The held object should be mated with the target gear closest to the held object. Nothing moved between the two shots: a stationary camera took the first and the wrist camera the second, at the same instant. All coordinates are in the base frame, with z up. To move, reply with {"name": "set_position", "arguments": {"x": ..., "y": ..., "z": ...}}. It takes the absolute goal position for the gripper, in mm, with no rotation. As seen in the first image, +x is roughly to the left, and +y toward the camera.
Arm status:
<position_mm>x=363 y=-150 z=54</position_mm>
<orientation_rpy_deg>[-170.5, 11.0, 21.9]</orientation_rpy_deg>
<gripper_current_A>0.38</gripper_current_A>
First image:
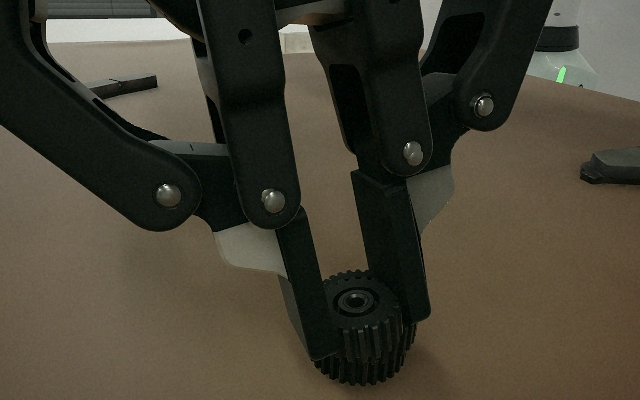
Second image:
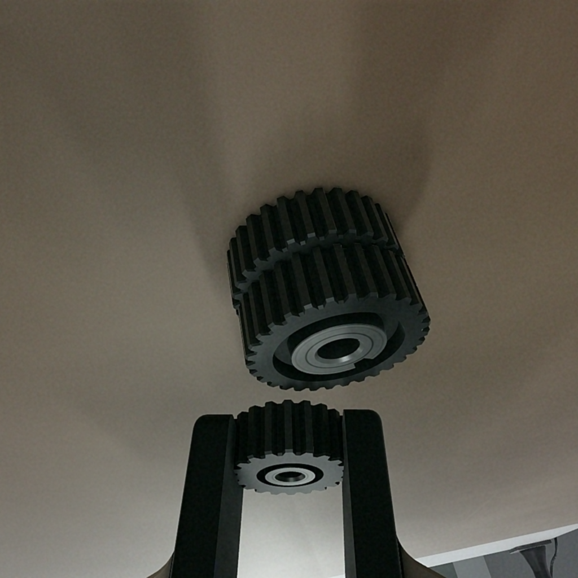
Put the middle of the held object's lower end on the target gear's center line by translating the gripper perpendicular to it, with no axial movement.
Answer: {"name": "set_position", "arguments": {"x": 359, "y": -170, "z": 54}}
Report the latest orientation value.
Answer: [-170.5, 11.0, 21.9]
